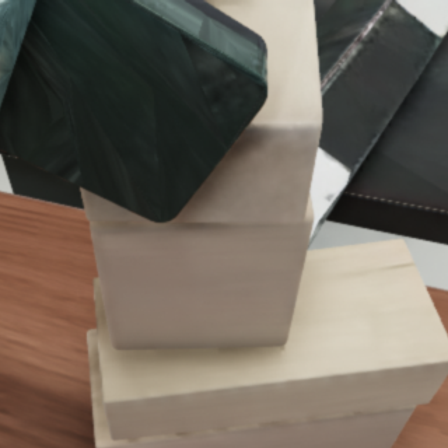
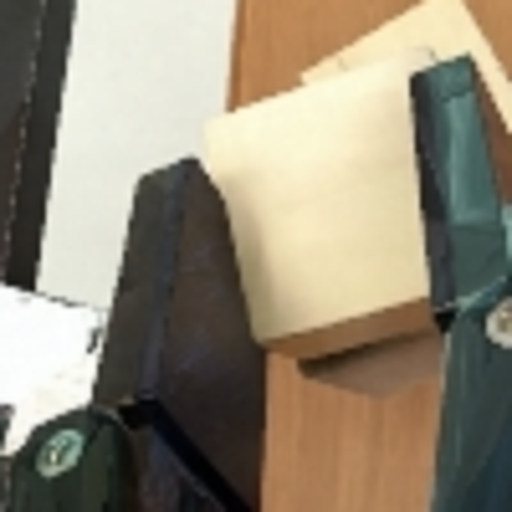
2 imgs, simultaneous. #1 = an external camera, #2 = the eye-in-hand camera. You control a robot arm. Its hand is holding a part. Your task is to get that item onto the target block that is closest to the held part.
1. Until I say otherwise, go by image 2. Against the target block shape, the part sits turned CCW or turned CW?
CW
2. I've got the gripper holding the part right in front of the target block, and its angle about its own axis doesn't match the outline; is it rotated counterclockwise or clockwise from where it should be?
It's rotated 4.3° clockwise from where it should be.
